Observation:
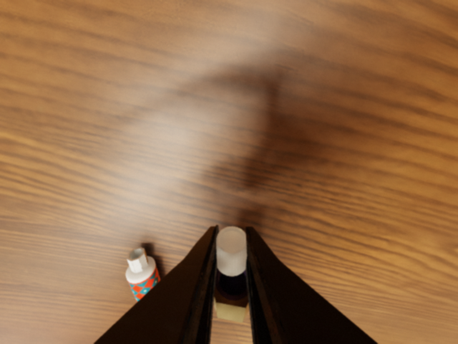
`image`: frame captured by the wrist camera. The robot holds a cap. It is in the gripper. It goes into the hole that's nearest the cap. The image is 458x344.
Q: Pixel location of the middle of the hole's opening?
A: [233, 276]

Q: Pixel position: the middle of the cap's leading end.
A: [231, 259]

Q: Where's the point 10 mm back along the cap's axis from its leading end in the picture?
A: [231, 247]

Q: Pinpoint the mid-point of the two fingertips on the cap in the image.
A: [231, 235]

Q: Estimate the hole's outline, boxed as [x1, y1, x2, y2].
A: [218, 260, 249, 295]

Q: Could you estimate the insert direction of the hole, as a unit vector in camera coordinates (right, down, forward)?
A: [-0.01, 0.82, 0.57]

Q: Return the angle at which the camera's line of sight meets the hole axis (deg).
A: 21.3

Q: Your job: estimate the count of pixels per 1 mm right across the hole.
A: 1.7

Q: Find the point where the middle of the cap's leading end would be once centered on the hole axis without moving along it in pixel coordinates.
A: [234, 263]

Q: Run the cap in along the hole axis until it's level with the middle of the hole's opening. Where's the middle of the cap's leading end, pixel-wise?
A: [231, 272]

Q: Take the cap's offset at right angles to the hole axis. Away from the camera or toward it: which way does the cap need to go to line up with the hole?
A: toward

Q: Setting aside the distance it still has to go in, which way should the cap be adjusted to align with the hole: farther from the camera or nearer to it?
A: Nearer

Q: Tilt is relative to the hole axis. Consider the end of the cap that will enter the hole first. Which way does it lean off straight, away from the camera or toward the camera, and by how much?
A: Toward the camera, 4.7°

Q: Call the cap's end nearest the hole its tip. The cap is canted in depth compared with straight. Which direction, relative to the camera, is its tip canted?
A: Toward the camera

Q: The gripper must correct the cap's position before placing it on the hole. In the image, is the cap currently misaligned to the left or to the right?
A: To the left
